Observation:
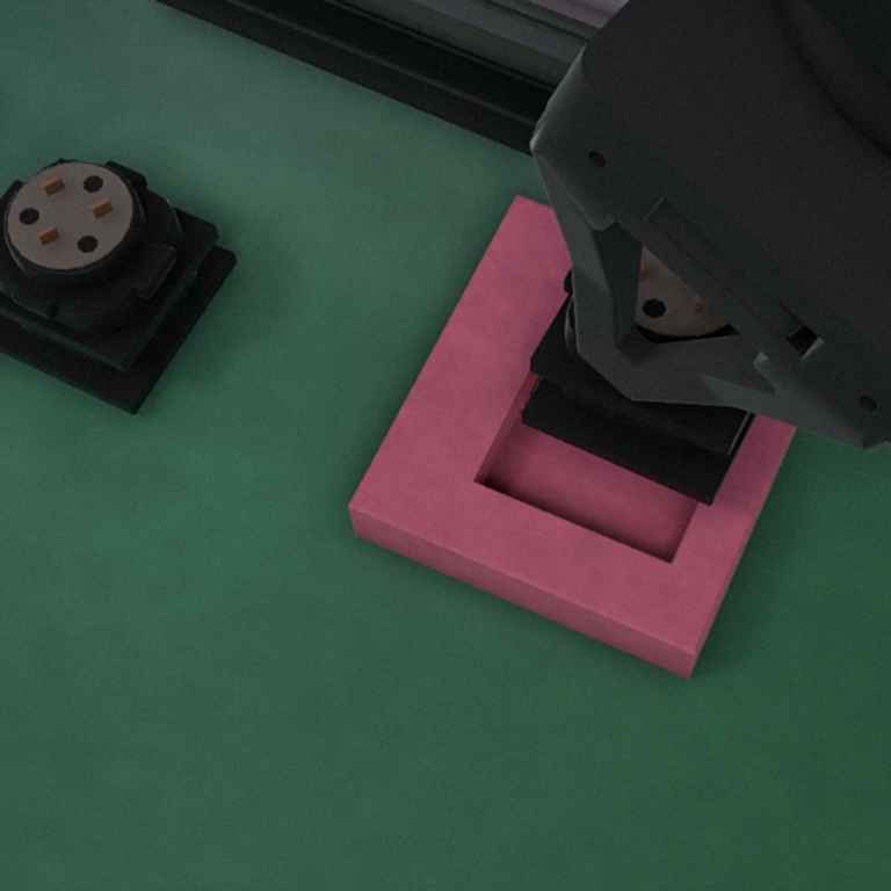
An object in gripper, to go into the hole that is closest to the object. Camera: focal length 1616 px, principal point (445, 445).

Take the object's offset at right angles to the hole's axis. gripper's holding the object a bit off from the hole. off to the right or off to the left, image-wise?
to the right
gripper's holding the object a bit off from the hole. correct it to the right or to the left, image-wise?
to the left
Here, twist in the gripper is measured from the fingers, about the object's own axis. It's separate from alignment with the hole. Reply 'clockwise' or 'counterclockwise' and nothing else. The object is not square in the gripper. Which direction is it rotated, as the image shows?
counterclockwise
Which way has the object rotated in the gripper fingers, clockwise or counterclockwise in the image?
Counterclockwise
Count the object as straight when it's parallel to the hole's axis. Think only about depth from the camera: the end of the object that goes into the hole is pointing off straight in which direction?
Toward the camera
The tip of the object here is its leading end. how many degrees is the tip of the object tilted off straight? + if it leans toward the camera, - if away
+4°
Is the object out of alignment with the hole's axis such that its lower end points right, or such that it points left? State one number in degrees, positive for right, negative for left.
-1
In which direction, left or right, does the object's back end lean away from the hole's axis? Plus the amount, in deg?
Right, 1°
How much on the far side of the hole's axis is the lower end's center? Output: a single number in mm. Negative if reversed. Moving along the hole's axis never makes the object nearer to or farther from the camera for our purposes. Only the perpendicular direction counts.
+7.8
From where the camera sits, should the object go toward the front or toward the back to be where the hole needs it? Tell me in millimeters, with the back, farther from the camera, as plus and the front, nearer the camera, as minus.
-7.8 mm
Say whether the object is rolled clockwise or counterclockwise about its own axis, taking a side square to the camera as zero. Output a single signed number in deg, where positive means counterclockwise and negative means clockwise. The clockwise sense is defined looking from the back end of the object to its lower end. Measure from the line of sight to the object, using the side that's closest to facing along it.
-15
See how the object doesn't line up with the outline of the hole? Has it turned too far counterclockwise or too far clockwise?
clockwise
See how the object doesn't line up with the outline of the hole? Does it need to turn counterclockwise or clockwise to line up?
counterclockwise
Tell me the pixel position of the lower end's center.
(660, 379)
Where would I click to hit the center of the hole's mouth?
(615, 427)
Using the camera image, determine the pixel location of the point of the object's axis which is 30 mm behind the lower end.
(675, 294)
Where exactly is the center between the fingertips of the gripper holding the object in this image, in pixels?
(661, 310)
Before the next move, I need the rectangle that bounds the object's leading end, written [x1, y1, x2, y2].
[519, 262, 797, 508]
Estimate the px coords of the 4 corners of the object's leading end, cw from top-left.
(613, 262), (797, 336), (711, 508), (519, 423)
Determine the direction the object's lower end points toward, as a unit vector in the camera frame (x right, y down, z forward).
[0.02, 0.49, 0.87]
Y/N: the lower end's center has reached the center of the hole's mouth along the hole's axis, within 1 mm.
No
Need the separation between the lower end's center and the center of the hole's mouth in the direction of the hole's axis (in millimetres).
8.0 mm
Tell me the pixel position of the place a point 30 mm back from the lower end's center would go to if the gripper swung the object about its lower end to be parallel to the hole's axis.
(671, 303)
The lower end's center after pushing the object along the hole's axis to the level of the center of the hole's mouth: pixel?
(657, 397)
